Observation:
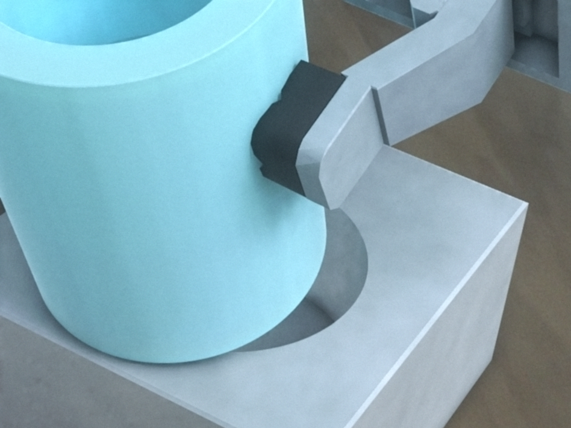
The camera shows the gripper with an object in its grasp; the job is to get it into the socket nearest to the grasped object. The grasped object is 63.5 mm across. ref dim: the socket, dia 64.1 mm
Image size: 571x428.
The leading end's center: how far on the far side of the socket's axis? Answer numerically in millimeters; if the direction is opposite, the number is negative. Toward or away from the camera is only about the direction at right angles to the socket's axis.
-7
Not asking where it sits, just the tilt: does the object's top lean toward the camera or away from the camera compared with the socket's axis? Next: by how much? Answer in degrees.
toward, 11.9°
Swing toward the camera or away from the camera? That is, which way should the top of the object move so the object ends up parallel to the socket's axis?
away
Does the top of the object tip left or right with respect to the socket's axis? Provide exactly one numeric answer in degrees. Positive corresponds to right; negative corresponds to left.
-9.0
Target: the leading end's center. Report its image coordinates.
(181, 241)
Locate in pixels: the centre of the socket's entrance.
(227, 252)
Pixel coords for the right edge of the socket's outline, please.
(367, 257)
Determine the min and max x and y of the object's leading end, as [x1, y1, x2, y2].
[34, 133, 325, 362]
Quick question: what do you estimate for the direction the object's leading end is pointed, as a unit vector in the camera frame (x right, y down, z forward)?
[0.03, 0.58, 0.81]
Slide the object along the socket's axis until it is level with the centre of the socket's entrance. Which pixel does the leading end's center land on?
(180, 270)
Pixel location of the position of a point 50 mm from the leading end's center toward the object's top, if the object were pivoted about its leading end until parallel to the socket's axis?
(183, 42)
